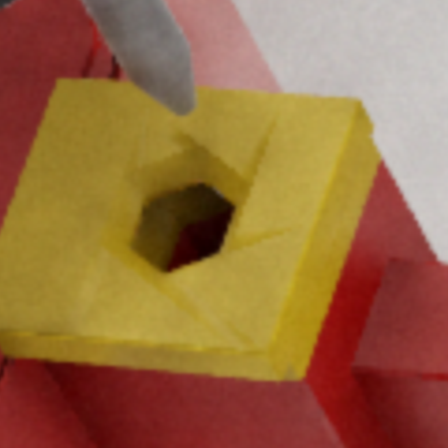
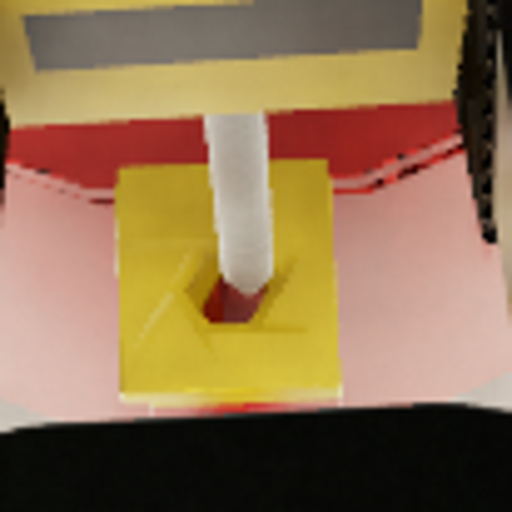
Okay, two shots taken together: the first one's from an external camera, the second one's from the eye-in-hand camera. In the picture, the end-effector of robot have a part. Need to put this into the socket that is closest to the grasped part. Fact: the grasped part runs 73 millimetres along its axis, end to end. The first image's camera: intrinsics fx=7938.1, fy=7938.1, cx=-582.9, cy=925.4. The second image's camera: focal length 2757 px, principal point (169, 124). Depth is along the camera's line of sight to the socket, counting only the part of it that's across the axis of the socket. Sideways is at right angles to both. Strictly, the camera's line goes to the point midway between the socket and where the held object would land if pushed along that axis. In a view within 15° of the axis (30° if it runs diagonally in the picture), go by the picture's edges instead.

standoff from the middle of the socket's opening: 8.5 mm
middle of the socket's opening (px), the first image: (174, 214)
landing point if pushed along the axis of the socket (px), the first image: (233, 190)
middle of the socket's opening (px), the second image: (226, 284)
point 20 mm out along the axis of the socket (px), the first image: (58, 16)
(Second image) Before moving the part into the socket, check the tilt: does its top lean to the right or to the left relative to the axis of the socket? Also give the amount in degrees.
0.5 deg left
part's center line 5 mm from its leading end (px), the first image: (156, 58)
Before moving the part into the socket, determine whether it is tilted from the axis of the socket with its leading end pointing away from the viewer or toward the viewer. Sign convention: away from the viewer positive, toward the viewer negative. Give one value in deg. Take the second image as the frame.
0.1
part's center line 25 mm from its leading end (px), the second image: (239, 172)
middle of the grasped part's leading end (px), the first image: (185, 107)
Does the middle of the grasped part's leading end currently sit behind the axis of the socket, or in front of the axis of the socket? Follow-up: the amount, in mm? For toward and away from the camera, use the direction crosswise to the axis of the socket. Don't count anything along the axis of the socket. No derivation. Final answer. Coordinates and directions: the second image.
3.2 mm in front
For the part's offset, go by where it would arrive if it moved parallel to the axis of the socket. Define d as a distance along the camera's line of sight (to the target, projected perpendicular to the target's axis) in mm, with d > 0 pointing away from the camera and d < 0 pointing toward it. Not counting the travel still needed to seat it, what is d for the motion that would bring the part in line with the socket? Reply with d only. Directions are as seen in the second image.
3.2
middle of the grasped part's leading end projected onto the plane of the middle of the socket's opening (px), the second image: (251, 320)
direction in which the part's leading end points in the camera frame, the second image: [0.05, 0.37, 0.93]
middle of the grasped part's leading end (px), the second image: (249, 286)
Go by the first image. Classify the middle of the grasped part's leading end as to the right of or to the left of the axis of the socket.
right
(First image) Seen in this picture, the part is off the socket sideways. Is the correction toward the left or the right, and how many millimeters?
Toward the left, 3.6 mm
